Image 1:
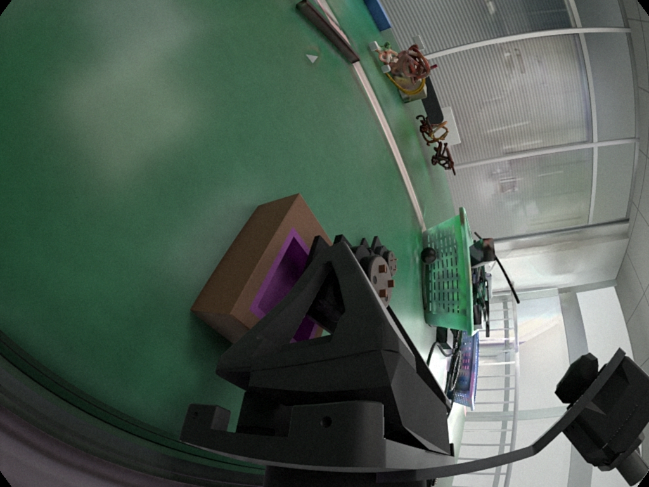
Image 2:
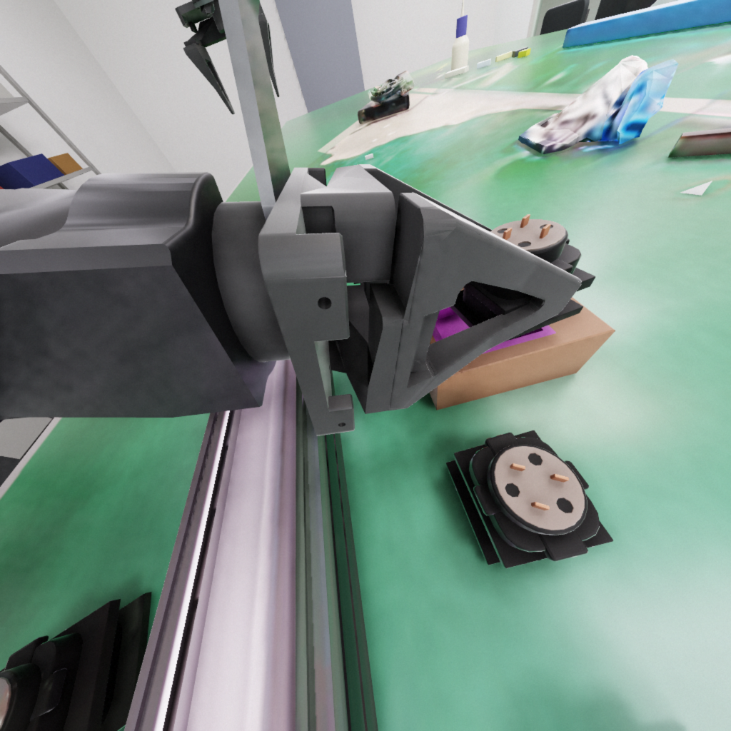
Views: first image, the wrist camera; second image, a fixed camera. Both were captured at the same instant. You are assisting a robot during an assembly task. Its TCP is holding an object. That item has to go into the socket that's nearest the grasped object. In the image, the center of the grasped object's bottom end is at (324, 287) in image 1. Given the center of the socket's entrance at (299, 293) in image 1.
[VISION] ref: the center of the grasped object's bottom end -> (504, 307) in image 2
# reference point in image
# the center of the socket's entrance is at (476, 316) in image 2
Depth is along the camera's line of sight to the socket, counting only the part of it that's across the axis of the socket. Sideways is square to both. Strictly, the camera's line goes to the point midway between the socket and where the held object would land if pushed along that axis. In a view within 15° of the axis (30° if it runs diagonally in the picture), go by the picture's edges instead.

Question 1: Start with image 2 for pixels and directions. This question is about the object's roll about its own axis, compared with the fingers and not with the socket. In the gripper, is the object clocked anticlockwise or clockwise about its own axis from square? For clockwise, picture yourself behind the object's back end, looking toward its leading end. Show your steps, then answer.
Across its leading end, its midline runs from (464, 322) to (544, 291)
Square in the fingers, that would run from (461, 319) to (547, 294)
So it's rolled about 6° anticlockwise
Final answer: anticlockwise

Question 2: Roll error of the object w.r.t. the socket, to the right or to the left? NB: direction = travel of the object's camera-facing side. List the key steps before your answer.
Across its leading end, its midline runs from (464, 322) to (544, 291)
Matched to the socket, that would run from (461, 319) to (547, 294)
So it's rolled about 6° to the right
Final answer: right

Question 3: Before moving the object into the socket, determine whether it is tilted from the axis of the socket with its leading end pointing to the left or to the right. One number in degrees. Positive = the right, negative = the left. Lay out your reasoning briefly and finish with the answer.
Leading end at (504, 307)
30 mm back along its center line: (520, 248)
If it were straight, that would be at (522, 249)
The difference has a component of 3.0 px to the left
At about 2.84 px/mm, that's 3.0 / 2.84 = 1.1 mm
Its back end leans asin(1.1 / 30) = 2° that way, so its leading end points to the right
Final answer: +2

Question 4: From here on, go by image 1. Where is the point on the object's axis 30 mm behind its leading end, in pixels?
(372, 283)

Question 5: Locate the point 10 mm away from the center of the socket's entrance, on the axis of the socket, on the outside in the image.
(313, 293)

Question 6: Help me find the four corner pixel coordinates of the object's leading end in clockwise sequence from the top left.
(314, 235), (349, 274), (334, 337), (290, 306)

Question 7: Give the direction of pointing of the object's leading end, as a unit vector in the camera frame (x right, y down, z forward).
[-0.80, 0.16, 0.57]

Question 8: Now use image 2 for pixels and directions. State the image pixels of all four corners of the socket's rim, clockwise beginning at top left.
(424, 305), (497, 283), (543, 330), (452, 356)

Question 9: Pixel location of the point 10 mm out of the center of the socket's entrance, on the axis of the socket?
(479, 302)

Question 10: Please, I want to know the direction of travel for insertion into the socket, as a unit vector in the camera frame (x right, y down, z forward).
[0.23, 0.58, 0.78]

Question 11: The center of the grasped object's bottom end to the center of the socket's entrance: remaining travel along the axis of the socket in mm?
9.4 mm

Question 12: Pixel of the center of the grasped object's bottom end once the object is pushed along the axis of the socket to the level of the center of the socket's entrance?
(499, 320)

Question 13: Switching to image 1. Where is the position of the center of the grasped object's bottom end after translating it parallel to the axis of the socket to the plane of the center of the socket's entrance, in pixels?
(311, 288)

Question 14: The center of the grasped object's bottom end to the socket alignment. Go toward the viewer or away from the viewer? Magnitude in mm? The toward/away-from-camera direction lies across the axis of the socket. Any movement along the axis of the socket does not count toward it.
toward, 11.4 mm

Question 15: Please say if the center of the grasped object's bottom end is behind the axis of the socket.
yes
